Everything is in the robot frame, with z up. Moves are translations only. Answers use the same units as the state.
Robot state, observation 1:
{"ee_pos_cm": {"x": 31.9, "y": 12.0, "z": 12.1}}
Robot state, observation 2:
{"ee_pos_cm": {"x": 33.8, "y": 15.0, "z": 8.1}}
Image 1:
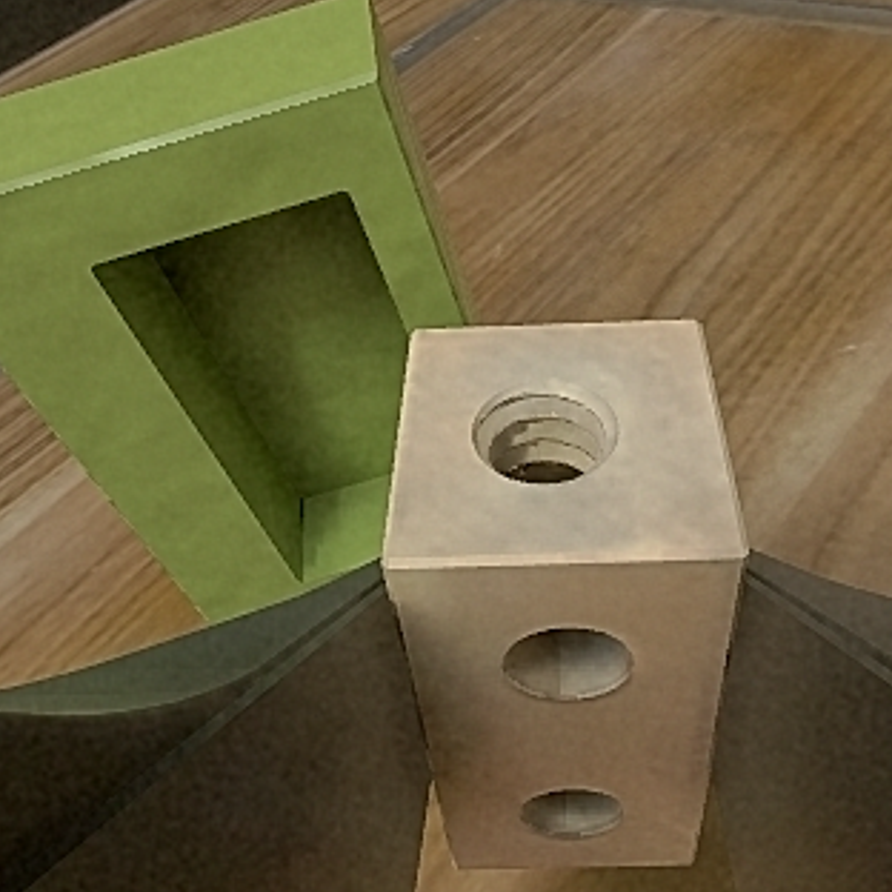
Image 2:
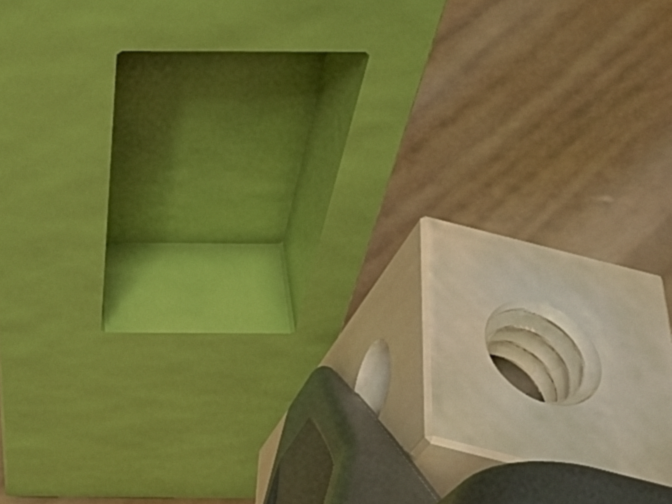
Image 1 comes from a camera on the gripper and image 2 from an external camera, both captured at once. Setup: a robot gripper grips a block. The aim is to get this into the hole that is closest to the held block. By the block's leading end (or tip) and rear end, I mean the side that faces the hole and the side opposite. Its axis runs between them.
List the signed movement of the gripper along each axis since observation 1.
{"x": 1.9, "y": 3.0, "z": -4.0}
